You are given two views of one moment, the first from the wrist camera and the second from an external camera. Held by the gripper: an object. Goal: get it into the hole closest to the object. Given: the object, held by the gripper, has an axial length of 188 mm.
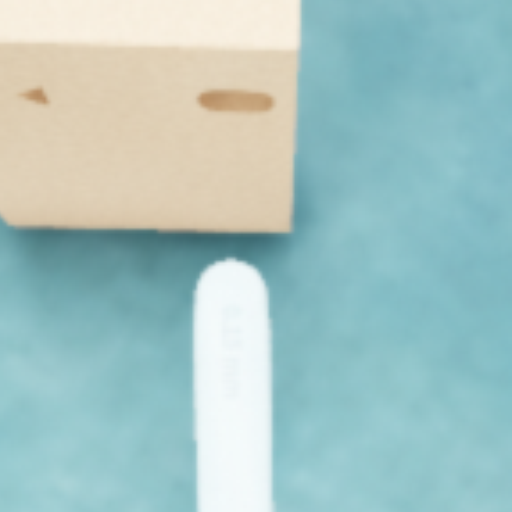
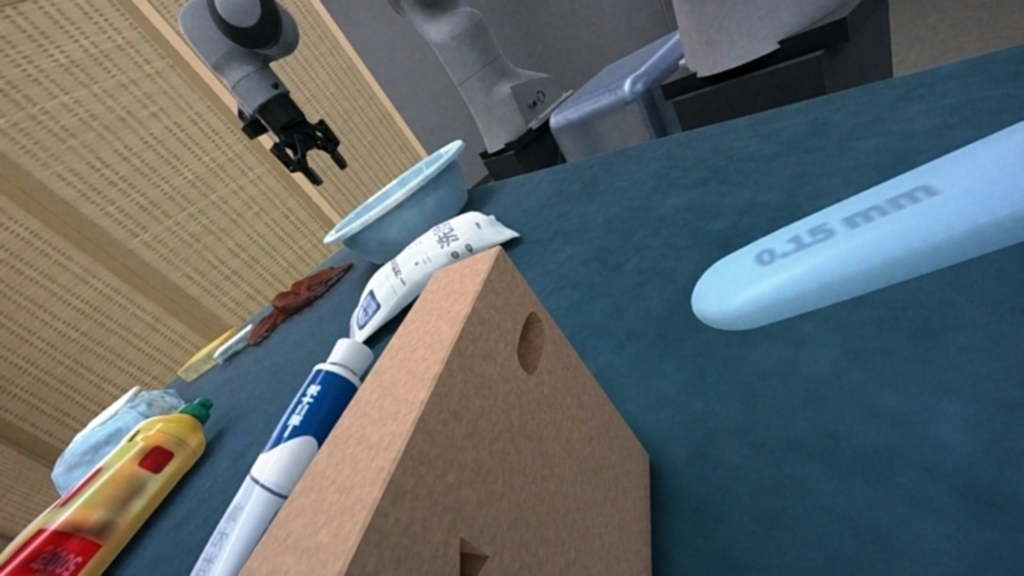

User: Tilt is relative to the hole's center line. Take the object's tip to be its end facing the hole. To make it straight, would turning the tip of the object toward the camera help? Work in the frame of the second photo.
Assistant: Yes
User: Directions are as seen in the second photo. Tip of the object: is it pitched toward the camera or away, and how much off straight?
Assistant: Away, 6°
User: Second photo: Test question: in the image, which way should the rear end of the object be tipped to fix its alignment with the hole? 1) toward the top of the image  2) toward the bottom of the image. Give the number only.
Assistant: 2
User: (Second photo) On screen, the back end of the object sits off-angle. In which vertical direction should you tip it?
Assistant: Down
